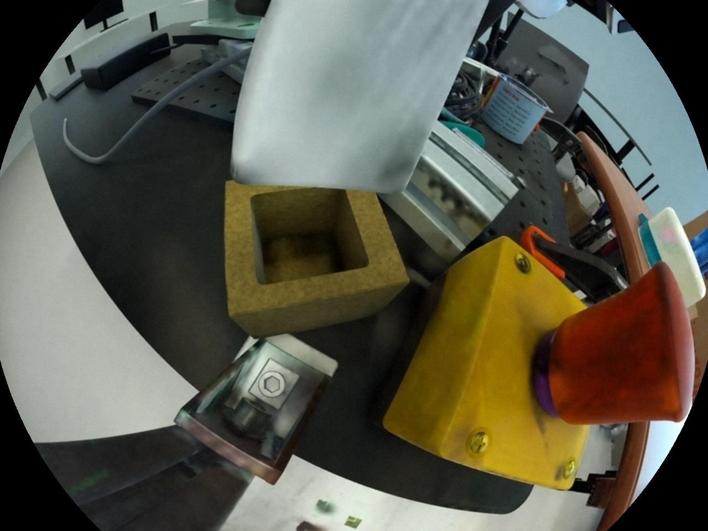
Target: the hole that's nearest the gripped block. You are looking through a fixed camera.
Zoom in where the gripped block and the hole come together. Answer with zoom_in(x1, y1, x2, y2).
zoom_in(90, 0, 530, 440)
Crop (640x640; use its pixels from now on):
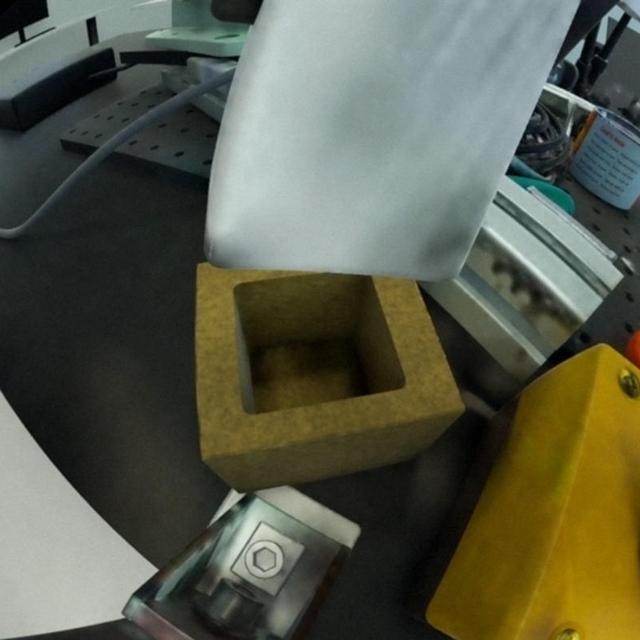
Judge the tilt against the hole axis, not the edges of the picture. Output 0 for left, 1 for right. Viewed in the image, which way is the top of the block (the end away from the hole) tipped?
1
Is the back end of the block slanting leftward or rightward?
It slants rightward.
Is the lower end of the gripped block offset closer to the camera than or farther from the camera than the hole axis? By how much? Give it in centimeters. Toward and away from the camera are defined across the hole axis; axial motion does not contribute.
0.0 cm
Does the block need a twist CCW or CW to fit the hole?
It needs a 1.5° twist CW.
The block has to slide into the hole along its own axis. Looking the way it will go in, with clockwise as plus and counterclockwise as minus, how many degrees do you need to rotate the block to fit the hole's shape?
+1.5°
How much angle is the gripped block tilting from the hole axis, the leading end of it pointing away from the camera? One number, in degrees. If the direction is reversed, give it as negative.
-13.8
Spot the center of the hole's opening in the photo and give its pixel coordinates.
(313, 331)
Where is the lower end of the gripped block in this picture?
(318, 216)
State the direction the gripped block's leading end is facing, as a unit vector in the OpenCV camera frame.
[-0.34, 0.63, 0.70]
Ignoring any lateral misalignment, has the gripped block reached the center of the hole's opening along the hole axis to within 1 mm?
no
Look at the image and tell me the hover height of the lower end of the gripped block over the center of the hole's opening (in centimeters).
3.3
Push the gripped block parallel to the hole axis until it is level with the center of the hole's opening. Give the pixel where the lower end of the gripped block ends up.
(311, 331)
